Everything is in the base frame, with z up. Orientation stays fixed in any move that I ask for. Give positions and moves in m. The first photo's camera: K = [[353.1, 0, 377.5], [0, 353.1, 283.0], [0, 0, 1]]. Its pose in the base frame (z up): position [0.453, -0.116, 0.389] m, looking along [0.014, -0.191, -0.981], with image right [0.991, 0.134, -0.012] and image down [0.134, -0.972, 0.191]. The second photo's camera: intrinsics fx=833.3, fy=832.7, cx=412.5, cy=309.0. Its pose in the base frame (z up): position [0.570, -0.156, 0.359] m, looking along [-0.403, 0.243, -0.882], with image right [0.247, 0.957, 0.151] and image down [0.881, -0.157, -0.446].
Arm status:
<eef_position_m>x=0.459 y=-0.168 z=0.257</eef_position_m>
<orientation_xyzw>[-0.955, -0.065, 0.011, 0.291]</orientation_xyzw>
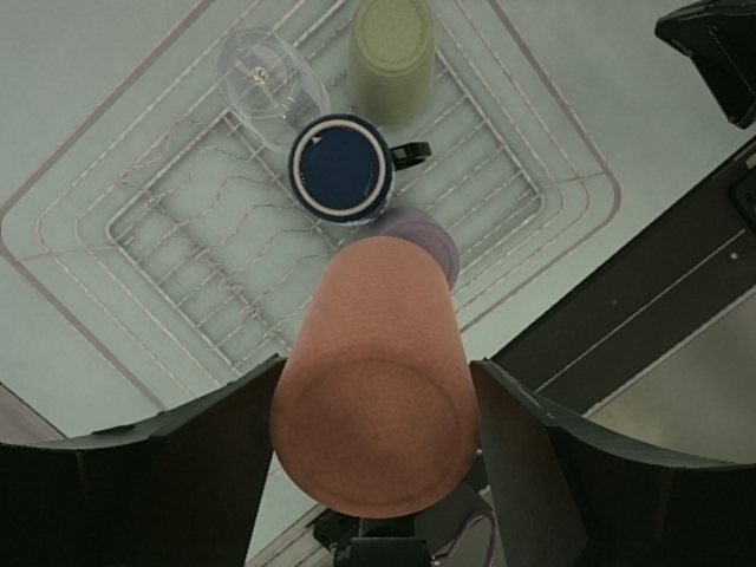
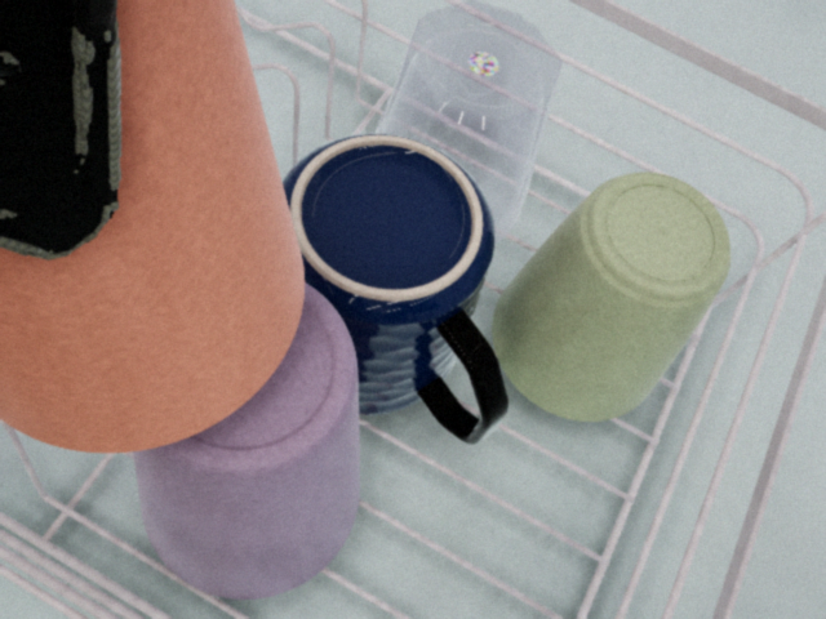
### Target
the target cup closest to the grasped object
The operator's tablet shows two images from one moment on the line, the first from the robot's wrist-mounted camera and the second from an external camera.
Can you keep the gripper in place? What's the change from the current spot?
x=0.000 y=0.000 z=0.000
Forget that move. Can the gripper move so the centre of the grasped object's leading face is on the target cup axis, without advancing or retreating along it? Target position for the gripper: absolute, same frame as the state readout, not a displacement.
x=0.479 y=-0.143 z=0.257
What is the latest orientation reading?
[-0.955, -0.065, 0.011, 0.291]
